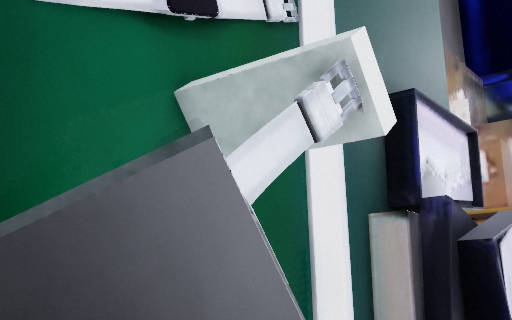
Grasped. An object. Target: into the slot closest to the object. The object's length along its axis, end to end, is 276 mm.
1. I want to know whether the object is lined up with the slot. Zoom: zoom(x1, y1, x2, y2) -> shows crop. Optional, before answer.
zoom(230, 40, 410, 220)
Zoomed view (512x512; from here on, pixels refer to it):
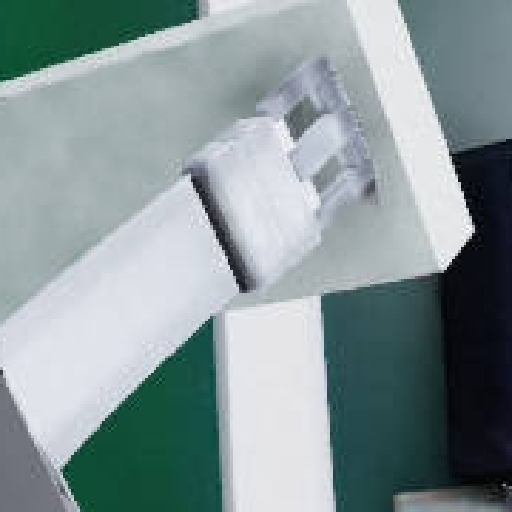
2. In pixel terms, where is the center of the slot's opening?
(349, 138)
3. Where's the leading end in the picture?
(350, 113)
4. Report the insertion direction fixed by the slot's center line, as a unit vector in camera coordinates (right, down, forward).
[0.49, -0.44, 0.76]
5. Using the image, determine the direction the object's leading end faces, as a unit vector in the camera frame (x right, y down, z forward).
[0.61, -0.52, 0.60]
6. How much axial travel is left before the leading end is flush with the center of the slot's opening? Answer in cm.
0.46 cm
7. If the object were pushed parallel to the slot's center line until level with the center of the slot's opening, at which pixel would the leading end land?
(361, 103)
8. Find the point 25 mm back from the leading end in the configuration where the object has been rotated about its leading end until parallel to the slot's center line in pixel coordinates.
(285, 174)
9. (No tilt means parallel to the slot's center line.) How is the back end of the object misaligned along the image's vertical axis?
Tilted down
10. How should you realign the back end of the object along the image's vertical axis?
Tilt it up
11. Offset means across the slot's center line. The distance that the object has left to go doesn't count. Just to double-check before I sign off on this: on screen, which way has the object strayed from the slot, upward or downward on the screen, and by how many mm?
Upward, 5.9 mm
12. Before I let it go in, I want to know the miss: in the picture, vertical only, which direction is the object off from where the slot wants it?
Up
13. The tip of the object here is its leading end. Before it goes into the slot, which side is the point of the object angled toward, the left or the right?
It's angled toward the right.
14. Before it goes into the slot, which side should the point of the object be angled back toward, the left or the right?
It should be angled back toward the left.
